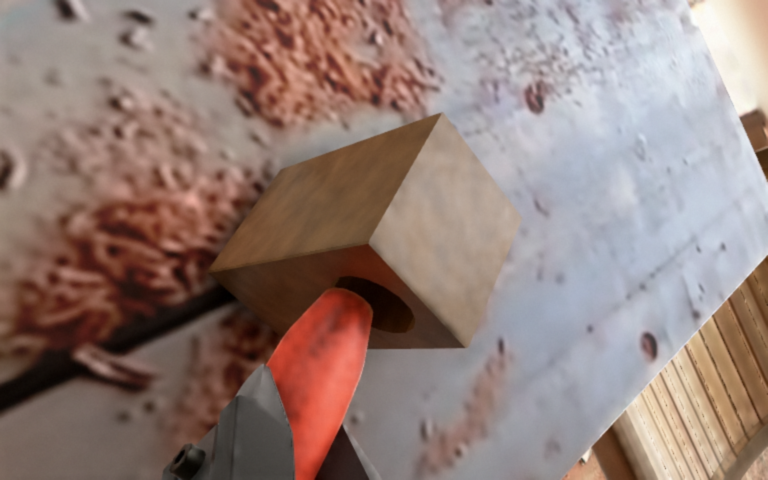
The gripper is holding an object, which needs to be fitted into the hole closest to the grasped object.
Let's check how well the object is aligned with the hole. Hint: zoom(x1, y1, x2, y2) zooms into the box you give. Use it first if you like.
zoom(230, 180, 480, 430)
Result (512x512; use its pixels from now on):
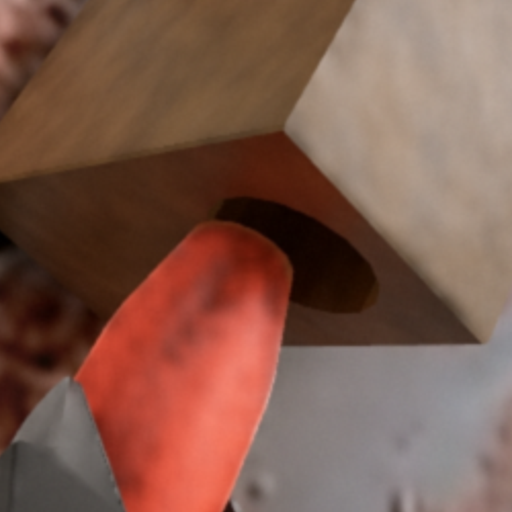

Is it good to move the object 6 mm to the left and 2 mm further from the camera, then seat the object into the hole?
No. That move goes the wrong way. Tilt the object's tail end 2.1° to the left and 4.2° further from the camera, pivoting on its leading end. Shift the object 6 mm to the right and 2 mm further from the camera. Then slide it straight in.
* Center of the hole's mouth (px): [291, 257]
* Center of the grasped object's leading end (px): [241, 256]
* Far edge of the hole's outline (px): [271, 292]
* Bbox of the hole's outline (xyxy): [207, 197, 380, 313]
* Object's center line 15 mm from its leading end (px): [191, 355]
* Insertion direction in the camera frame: [0.41, -0.74, 0.53]
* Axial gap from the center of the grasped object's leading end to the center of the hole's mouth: 4 mm
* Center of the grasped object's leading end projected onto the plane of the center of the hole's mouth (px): [255, 230]
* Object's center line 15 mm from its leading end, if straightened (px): [186, 356]
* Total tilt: 4.7°
